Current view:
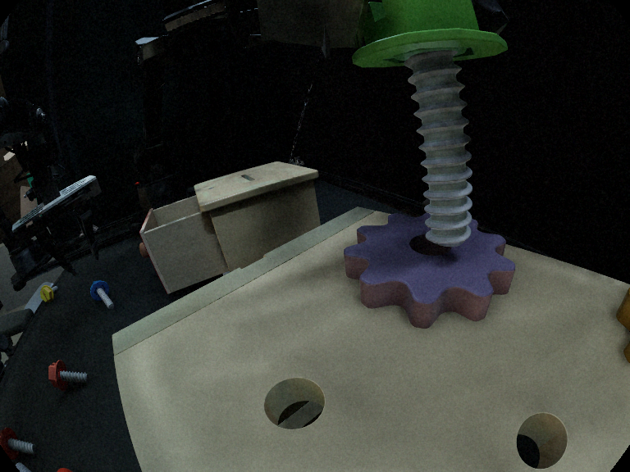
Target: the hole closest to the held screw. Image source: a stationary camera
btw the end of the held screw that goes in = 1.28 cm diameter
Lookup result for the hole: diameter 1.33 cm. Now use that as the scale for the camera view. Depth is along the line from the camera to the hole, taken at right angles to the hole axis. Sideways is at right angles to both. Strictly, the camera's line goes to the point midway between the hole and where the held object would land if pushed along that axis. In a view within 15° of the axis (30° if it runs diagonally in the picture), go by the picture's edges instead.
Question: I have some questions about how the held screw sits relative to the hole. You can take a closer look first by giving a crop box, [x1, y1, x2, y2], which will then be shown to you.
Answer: [230, 20, 560, 350]
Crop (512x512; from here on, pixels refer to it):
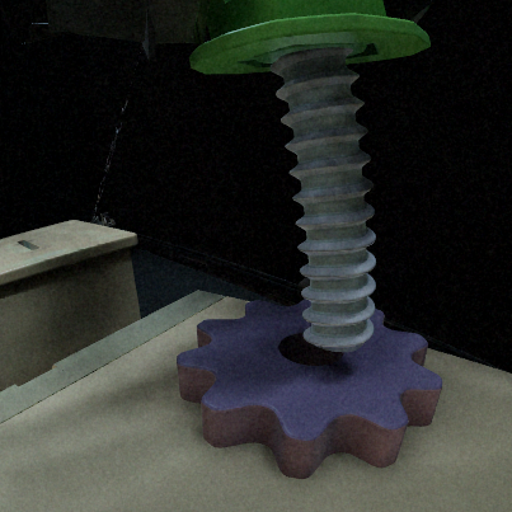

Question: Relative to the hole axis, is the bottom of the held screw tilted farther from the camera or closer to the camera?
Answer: Farther

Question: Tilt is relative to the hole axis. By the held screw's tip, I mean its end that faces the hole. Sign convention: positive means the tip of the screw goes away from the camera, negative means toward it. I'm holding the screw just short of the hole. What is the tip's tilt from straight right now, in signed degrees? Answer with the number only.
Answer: 3

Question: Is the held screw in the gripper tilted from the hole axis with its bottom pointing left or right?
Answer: Right

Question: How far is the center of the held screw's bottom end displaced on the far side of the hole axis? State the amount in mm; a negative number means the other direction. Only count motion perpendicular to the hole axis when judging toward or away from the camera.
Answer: -7.2

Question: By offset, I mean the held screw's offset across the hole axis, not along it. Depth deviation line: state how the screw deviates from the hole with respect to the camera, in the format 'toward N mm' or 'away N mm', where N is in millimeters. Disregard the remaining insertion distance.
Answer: toward 7.2 mm
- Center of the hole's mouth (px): (311, 347)
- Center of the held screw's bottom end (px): (333, 340)
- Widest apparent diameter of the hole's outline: 65 px
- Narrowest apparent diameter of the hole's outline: 33 px
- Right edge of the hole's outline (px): (344, 350)
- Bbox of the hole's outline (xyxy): [278, 332, 343, 365]
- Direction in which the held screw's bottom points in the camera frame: [0.23, 0.86, 0.45]
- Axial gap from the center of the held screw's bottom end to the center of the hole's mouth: 5.7 mm
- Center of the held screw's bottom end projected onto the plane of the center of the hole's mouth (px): (330, 368)
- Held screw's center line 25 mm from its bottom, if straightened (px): (339, 195)
